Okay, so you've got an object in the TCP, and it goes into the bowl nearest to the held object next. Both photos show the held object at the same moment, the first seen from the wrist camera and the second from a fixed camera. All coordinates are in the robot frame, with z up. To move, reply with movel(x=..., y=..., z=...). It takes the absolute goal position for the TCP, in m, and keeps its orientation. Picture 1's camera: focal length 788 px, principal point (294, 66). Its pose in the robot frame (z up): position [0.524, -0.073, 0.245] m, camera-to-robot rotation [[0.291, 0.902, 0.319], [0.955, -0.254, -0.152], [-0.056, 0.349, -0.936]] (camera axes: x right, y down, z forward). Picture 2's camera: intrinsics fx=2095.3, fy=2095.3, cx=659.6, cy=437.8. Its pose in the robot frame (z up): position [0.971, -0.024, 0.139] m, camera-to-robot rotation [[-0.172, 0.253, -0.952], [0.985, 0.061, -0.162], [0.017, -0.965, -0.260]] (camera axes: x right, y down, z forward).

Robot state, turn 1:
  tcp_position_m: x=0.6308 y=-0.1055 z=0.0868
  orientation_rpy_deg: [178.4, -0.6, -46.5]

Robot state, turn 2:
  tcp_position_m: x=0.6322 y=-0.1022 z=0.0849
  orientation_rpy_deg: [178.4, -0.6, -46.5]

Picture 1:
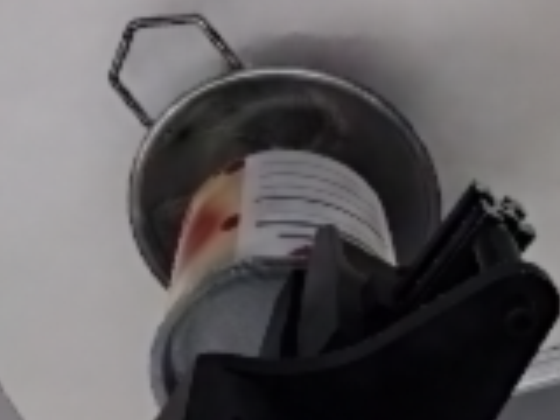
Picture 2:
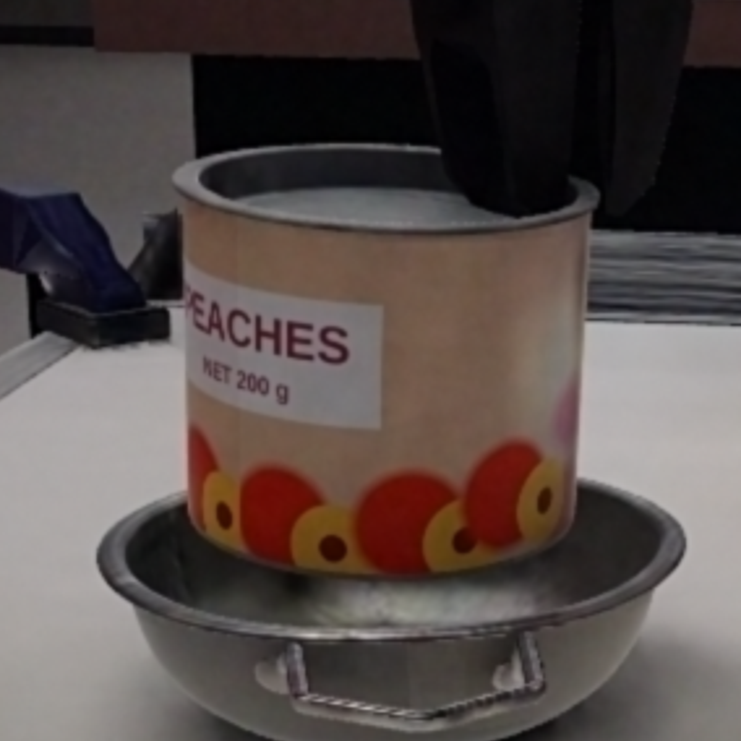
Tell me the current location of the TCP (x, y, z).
x=0.6322 y=-0.1022 z=0.0849

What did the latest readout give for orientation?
[178.4, -0.6, -46.5]

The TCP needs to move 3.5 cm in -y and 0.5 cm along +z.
movel(x=0.6322, y=-0.1372, z=0.0899)
